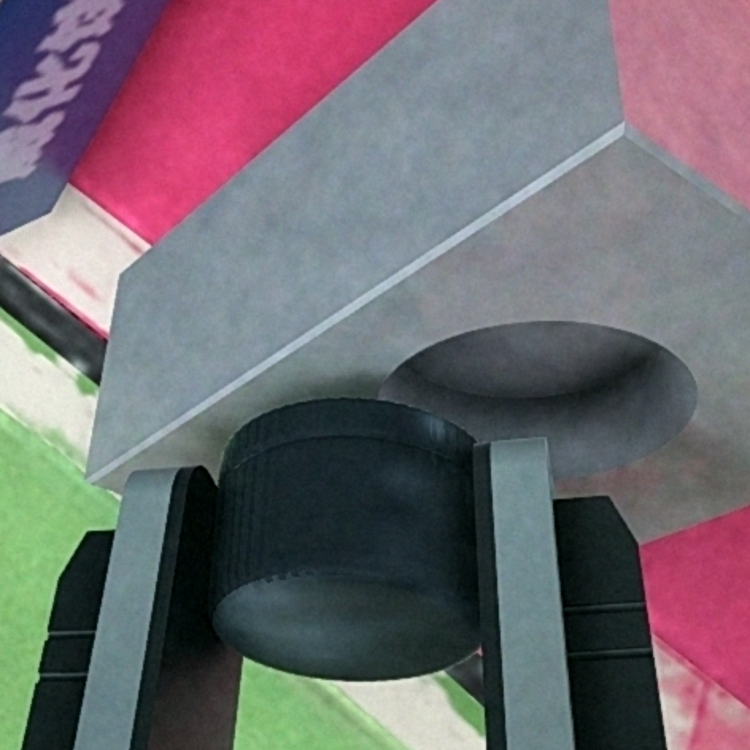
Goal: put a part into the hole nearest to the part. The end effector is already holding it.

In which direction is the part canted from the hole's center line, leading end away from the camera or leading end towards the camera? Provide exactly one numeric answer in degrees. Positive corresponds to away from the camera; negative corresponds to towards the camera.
3
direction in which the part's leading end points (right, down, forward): [0.05, -0.79, 0.61]
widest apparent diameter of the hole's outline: 320 px
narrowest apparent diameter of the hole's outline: 160 px
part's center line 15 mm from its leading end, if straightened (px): [352, 606]
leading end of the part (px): [356, 467]
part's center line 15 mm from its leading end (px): [352, 603]

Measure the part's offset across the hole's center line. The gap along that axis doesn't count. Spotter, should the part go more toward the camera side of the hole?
Yes

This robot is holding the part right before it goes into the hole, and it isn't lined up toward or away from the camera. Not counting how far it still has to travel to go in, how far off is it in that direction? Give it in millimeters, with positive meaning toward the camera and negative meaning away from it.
-4 mm
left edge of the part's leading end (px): [222, 468]
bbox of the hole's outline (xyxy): [377, 321, 697, 481]
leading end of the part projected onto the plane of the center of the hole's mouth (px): [357, 431]
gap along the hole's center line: 4 mm
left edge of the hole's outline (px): [375, 411]
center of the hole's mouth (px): [534, 410]
